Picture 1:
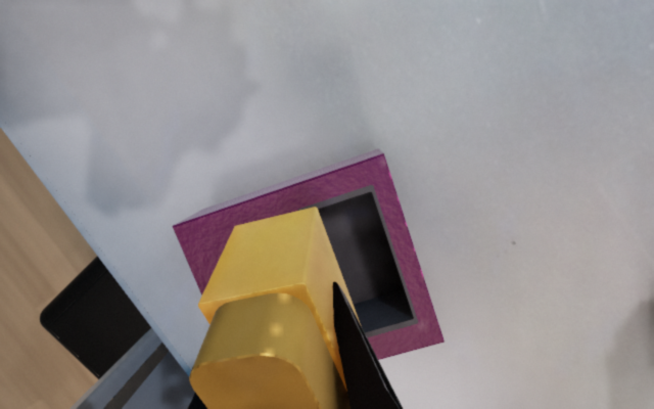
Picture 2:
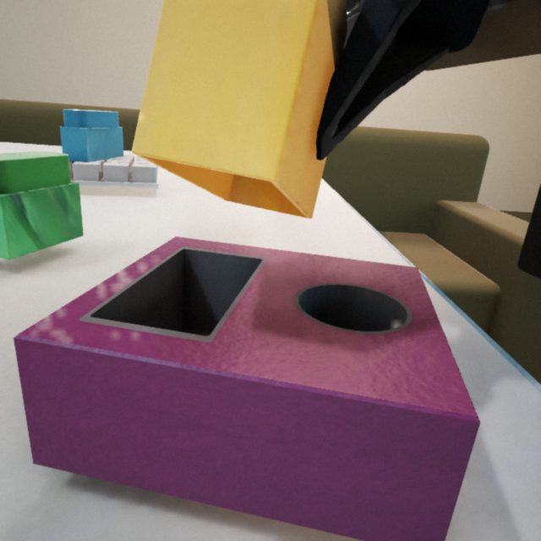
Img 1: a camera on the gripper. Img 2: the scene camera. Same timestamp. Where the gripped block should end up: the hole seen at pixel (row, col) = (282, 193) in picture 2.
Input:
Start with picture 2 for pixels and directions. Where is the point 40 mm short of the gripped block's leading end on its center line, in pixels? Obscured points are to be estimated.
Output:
(277, 42)
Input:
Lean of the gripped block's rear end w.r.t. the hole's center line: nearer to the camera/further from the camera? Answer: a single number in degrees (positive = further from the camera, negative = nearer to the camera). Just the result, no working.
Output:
16
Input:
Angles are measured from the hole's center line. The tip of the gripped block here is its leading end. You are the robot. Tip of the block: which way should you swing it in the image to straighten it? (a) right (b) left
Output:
a
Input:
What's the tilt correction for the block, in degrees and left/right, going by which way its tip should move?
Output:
11° right
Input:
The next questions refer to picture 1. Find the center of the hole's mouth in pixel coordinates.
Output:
(359, 267)
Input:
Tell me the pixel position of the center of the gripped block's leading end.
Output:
(303, 282)
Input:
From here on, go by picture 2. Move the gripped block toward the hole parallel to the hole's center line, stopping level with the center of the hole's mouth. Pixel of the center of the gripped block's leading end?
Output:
(237, 306)
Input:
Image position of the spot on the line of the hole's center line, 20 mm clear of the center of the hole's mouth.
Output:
(193, 222)
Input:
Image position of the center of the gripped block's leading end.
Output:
(243, 193)
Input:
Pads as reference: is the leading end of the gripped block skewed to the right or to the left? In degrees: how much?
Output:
Left, 1°
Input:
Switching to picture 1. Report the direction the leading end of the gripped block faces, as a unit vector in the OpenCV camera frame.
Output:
[0.06, -0.51, 0.86]
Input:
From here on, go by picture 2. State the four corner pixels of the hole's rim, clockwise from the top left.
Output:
(88, 316), (183, 248), (263, 259), (208, 336)
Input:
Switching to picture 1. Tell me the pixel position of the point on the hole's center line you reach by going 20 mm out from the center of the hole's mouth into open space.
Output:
(359, 284)
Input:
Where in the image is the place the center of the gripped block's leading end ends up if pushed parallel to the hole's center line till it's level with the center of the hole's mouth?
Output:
(312, 254)
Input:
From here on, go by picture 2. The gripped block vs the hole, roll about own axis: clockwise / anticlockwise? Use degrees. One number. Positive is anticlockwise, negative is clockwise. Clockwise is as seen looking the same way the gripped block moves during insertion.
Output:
-3
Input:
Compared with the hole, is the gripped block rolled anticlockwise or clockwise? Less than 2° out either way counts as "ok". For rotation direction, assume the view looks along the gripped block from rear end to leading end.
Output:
Clockwise
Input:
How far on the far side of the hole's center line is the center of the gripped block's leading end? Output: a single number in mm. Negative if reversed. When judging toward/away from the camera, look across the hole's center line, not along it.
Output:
-17.6
